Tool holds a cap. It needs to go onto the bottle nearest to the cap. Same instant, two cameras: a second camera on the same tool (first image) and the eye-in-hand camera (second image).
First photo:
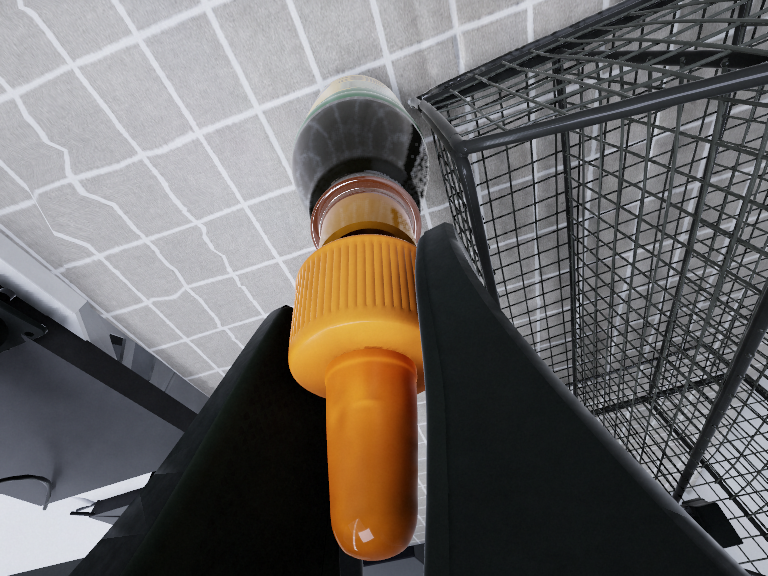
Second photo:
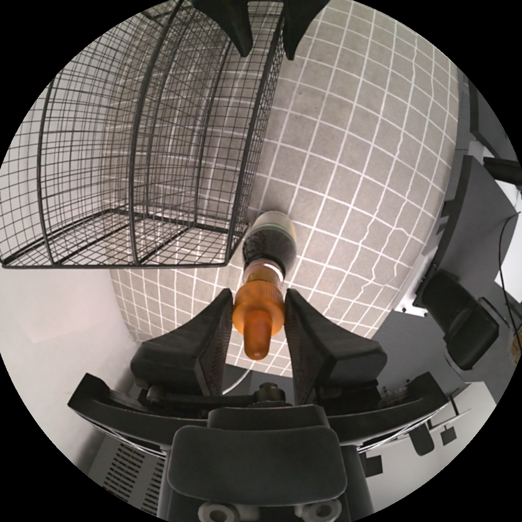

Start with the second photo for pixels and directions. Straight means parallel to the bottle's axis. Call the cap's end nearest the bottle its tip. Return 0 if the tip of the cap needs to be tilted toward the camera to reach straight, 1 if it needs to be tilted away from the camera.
0

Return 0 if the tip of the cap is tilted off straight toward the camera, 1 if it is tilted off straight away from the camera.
1

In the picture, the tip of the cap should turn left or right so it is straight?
right

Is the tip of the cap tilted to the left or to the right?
The tip is tilted to the left.

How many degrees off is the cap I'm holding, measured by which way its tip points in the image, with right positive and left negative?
-5°
